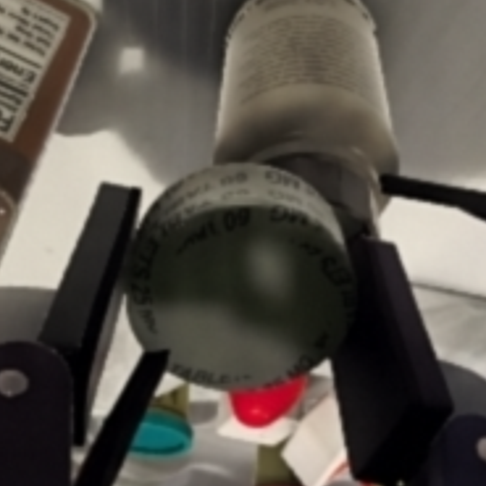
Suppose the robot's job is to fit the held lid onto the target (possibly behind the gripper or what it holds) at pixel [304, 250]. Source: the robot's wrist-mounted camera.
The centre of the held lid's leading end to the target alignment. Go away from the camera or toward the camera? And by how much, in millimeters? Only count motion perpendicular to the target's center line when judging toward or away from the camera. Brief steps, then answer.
Leading end at [238, 262], target at [304, 250]
Gap along the axis ≈ 15.6 mm
Pushed straight on, it lands at [242, 202]
Its miss has a component of 47.2 px toward the camera
Scale that way ≈ 3.08 px/mm
Offset = 47.2 / 3.08 = 15.3 mm
Final answer: 15.3 mm away
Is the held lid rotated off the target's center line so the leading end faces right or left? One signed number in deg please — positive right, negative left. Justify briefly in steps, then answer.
Leading end at [238, 262]
10 mm back along its center line: [240, 292]
If it were straight, that would be at [235, 306]
The difference has a component of 5.8 px right
At about 5.71 px/mm, that's 5.8 / 5.71 = 1.0 mm
Its tail end leans asin(1.0 / 10) = 6° that way, so its leading end points left
Final answer: -6
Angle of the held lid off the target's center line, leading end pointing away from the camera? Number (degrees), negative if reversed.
+21
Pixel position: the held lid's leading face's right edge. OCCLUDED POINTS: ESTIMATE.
[343, 258]
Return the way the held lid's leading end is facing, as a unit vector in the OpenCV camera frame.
[-0.03, -0.52, 0.85]
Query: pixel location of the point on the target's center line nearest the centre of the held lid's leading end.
[306, 308]
